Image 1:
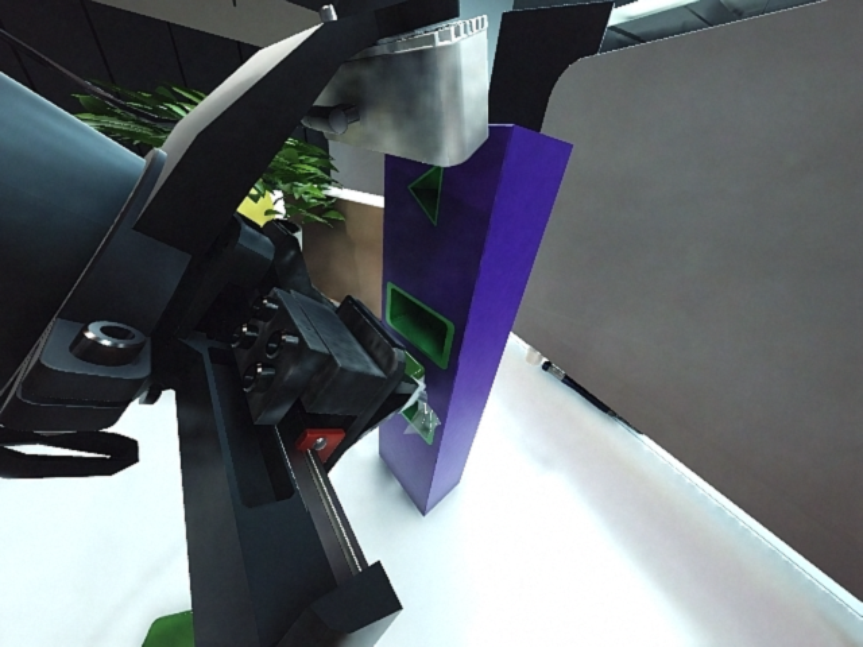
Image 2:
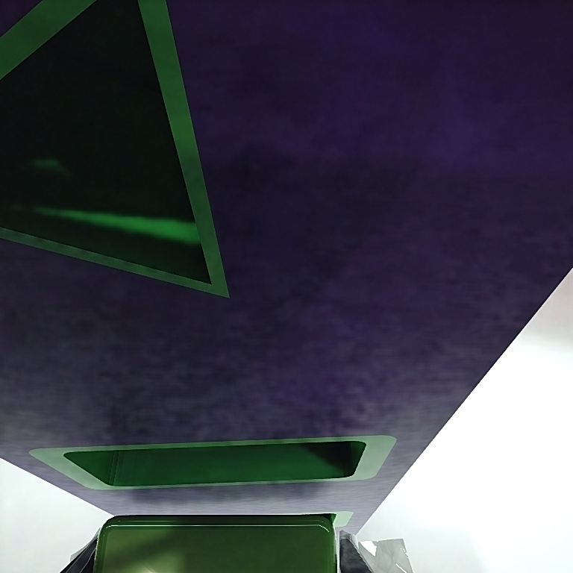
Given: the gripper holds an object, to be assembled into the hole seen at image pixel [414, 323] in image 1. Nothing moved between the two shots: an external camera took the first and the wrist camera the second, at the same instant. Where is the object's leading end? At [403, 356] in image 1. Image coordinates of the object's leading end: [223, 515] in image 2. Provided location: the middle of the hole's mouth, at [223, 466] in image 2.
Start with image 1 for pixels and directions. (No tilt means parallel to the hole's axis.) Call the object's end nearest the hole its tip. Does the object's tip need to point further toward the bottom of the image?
Yes
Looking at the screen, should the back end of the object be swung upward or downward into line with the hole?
upward
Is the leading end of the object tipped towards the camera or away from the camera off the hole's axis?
Towards
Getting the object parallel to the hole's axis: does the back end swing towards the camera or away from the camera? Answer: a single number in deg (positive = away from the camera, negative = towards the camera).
-8
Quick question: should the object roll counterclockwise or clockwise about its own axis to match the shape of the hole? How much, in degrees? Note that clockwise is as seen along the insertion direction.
Counterclockwise, 3°
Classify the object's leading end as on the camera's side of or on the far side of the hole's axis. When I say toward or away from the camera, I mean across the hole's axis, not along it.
Far side
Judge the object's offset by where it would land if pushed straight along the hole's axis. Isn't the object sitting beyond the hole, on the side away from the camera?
Yes
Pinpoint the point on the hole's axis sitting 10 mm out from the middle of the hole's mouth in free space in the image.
[399, 328]
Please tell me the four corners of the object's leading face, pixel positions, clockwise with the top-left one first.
[382, 323], [426, 367], [425, 392], [385, 348]
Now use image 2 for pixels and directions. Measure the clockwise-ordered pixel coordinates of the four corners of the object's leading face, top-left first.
[101, 515], [131, 514], [321, 514], [333, 515]
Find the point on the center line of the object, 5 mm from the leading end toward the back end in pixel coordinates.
[221, 542]
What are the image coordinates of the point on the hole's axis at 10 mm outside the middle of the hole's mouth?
[220, 533]
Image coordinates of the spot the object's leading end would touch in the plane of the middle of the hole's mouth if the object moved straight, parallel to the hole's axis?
[224, 495]
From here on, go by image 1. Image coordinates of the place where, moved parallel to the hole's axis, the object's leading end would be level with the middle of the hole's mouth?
[408, 354]
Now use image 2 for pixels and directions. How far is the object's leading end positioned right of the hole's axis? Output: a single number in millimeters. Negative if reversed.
0
